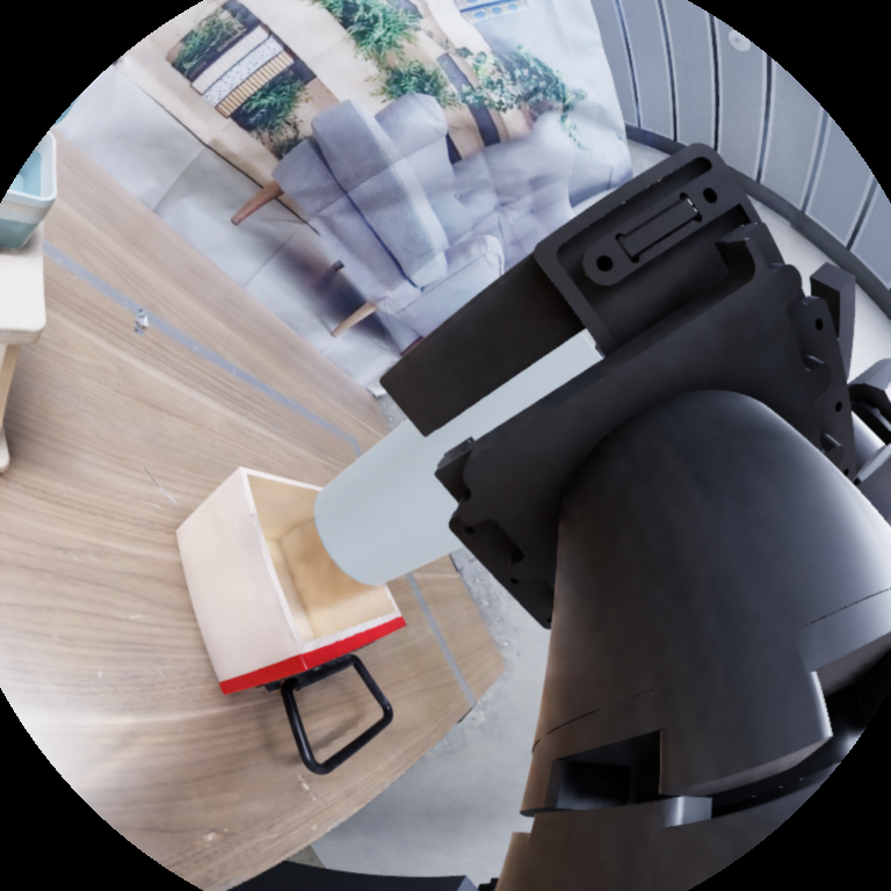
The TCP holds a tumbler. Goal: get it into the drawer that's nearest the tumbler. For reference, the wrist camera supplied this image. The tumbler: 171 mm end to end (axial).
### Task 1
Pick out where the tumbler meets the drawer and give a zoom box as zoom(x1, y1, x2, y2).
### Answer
zoom(240, 380, 580, 720)
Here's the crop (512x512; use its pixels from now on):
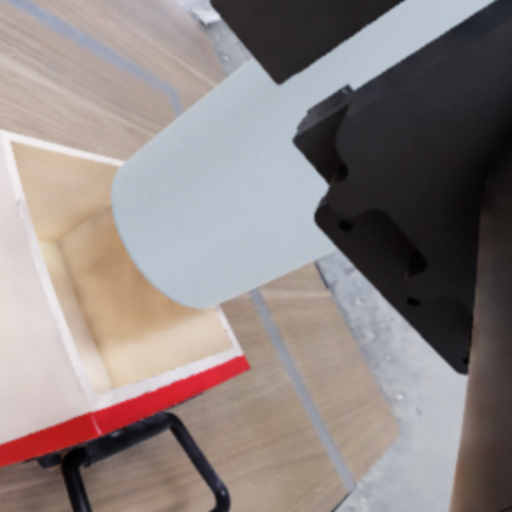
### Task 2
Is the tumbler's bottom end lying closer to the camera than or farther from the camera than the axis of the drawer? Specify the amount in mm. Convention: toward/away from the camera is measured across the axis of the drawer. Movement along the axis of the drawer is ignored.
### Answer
Farther, 5.3 mm
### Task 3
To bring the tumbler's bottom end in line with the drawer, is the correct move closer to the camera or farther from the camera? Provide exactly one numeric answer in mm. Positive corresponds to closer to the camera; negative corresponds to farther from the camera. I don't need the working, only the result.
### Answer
5.3
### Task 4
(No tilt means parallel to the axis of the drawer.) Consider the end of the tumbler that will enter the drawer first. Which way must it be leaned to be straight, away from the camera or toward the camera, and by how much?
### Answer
Toward the camera, 4°
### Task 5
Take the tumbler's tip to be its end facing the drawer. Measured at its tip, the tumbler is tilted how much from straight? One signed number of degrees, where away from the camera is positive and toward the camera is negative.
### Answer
+4°
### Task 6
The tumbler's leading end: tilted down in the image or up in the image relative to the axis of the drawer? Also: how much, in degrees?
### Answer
0°
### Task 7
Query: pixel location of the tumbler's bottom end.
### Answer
(172, 232)
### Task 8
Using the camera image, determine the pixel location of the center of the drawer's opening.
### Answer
(129, 259)
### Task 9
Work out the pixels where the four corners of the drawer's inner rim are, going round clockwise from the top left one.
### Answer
(9, 138), (154, 173), (234, 348), (95, 396)
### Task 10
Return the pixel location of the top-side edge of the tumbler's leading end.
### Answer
(129, 161)
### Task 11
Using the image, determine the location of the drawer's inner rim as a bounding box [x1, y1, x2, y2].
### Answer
[9, 138, 234, 396]
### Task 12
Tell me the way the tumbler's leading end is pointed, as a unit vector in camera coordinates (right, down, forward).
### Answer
[-0.81, 0.54, 0.21]
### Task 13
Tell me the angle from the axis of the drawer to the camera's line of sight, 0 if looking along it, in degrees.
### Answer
56°
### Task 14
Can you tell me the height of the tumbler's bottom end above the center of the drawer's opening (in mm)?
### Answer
23.1 mm
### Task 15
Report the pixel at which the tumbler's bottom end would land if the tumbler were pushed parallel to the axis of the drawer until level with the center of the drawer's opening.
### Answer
(134, 255)
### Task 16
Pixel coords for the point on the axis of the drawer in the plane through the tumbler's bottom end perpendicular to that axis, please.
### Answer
(167, 236)
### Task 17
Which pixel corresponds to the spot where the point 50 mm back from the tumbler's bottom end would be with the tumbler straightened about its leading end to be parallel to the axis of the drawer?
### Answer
(265, 173)
